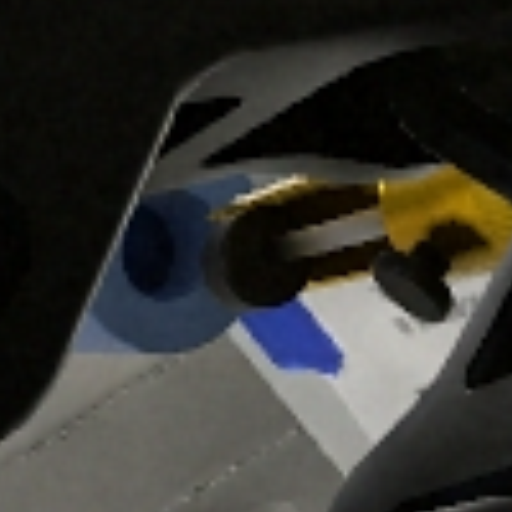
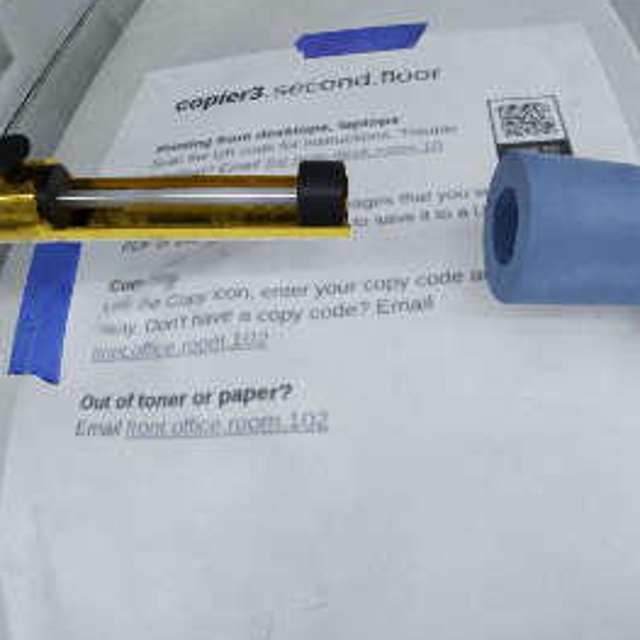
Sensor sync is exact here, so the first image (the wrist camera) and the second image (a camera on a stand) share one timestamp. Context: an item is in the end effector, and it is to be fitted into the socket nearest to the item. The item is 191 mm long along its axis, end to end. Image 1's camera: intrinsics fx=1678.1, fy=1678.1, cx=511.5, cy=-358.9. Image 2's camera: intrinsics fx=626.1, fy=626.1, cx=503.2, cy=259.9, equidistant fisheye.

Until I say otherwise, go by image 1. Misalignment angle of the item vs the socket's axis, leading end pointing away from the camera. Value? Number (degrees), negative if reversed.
-1

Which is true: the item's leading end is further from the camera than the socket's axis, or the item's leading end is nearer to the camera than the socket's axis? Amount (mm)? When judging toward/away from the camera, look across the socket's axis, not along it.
further, 0.4 mm

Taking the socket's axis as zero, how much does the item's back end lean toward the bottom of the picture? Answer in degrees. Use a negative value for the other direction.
-3

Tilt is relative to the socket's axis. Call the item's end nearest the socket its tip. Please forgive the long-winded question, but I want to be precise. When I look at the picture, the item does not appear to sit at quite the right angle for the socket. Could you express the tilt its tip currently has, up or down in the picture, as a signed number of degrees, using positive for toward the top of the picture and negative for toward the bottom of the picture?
-3°

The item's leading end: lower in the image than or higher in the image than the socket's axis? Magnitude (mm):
lower, 3.6 mm
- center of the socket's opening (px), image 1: (173, 243)
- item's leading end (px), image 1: (248, 255)
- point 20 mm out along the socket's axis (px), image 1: (210, 237)
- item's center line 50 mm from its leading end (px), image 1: (382, 217)
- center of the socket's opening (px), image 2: (504, 226)
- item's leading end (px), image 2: (349, 200)
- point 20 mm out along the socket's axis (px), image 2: (419, 220)
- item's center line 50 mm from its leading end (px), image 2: (130, 201)
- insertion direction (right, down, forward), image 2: [0.95, 0.05, 0.31]
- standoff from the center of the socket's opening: 35.8 mm
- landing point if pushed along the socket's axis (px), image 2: (504, 211)
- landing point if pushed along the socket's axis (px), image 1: (177, 265)
